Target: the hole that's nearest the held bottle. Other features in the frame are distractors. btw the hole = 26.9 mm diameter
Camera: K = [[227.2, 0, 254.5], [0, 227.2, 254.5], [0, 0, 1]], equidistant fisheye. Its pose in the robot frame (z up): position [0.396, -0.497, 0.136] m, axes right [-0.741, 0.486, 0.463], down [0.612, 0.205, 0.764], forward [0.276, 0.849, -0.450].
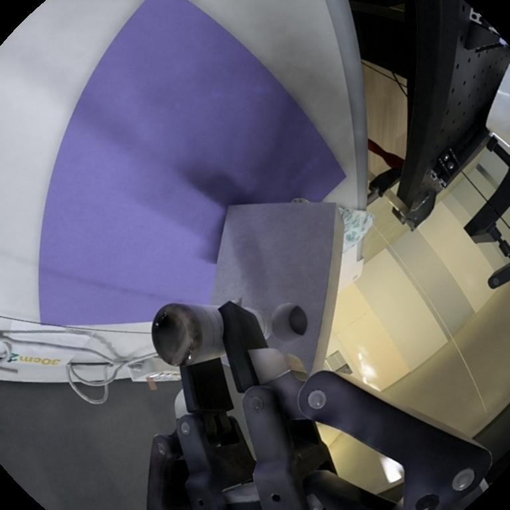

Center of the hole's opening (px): (288, 322)
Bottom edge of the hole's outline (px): (291, 341)
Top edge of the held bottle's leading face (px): (255, 310)
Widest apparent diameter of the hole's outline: 39 px
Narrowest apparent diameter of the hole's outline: 37 px
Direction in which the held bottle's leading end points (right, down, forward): [0.41, 0.23, 0.88]
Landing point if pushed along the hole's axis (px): (268, 324)
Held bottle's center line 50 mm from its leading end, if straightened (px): (206, 332)
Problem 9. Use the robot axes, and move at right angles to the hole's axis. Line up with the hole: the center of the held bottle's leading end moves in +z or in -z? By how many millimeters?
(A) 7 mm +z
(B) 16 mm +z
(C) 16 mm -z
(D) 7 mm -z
A
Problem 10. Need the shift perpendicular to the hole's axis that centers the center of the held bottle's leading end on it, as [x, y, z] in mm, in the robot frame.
[-13.8, 0.0, 6.8]
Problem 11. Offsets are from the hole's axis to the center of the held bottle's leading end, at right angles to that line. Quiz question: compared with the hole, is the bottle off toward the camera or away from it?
Away from it
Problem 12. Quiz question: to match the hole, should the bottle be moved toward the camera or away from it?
Toward it
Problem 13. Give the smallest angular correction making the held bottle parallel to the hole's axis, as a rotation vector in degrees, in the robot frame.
[2, 0, 4]
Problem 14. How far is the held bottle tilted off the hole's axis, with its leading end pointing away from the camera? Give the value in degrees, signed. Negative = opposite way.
5
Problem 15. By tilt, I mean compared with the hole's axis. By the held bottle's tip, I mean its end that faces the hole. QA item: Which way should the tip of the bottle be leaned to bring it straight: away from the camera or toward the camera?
The tip should be leaned 5° toward the camera.
